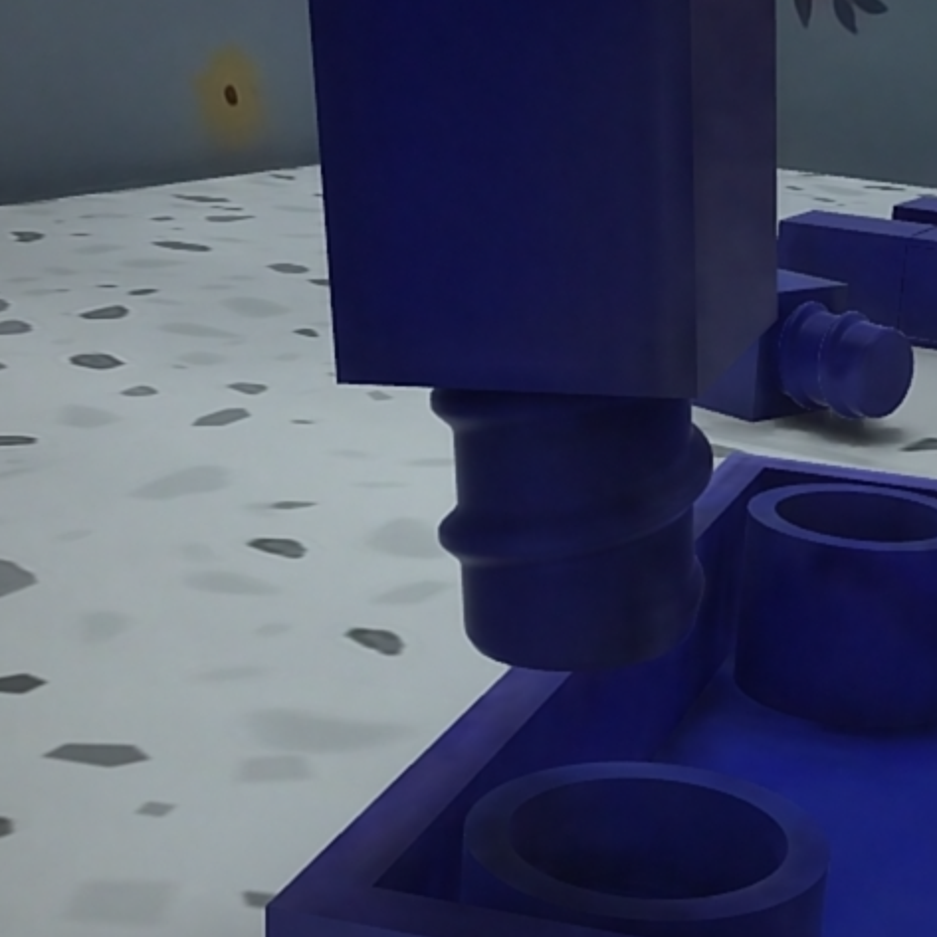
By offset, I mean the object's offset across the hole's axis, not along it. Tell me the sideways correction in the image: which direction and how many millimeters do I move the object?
Right, 7 mm
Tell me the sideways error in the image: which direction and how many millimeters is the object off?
Left, 7 mm
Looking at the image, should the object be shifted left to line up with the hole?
No
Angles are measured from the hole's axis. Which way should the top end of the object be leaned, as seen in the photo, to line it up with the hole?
Right
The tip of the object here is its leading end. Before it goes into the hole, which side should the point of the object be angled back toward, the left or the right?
It should be angled back toward the left.
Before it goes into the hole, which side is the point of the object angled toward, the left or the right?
It's angled toward the right.
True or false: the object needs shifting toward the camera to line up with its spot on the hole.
True
